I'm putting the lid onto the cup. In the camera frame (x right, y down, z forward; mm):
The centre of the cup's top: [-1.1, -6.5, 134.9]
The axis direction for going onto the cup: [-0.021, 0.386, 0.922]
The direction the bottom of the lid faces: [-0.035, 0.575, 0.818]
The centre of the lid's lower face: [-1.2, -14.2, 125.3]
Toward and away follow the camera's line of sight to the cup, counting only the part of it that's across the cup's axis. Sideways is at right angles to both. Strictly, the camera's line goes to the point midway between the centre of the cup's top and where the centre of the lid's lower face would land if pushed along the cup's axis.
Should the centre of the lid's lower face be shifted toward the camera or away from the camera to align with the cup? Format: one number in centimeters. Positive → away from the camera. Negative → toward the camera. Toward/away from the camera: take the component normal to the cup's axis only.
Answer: -0.34

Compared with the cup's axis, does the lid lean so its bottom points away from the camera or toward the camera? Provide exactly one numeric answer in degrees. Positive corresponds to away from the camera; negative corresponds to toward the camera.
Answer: -12

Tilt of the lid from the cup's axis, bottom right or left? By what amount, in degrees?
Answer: Left, 1°

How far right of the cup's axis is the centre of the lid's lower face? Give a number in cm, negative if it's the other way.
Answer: -0.05
